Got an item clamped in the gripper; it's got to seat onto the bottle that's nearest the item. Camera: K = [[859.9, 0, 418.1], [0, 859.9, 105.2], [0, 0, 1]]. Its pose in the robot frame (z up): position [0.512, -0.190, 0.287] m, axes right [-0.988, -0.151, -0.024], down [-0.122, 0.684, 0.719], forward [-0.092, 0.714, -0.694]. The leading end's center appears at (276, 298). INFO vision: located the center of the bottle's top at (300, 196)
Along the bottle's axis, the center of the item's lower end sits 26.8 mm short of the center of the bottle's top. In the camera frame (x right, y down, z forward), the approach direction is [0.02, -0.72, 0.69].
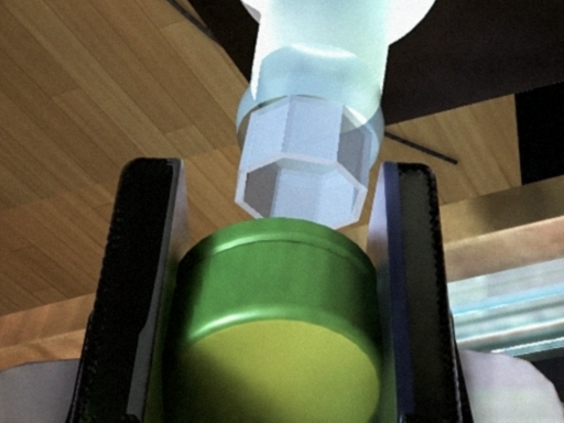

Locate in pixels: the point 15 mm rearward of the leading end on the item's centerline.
(273, 390)

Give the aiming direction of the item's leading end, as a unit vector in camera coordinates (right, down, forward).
[-0.11, -0.53, 0.84]

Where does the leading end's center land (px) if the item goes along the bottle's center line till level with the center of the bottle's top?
(300, 144)

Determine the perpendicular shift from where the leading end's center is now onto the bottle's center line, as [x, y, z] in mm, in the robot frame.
[-0.6, 12.7, 0.0]

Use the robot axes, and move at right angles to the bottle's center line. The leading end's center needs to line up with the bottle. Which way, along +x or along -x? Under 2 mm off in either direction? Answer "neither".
neither

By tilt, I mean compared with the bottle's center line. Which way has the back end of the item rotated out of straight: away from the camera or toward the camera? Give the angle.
Toward the camera, 15°

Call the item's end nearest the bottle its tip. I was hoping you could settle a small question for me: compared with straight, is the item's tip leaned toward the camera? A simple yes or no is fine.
No

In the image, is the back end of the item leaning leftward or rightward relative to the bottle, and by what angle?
Rightward, 5°

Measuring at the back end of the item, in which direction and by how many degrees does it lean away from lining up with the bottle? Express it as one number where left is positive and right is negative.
-5°

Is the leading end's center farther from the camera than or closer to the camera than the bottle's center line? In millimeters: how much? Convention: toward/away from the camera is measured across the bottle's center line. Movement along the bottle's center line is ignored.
closer, 13 mm

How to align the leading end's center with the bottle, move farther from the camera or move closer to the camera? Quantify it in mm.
farther, 13 mm

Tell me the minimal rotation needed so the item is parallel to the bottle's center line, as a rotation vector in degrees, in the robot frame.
[-15, 6, 0]
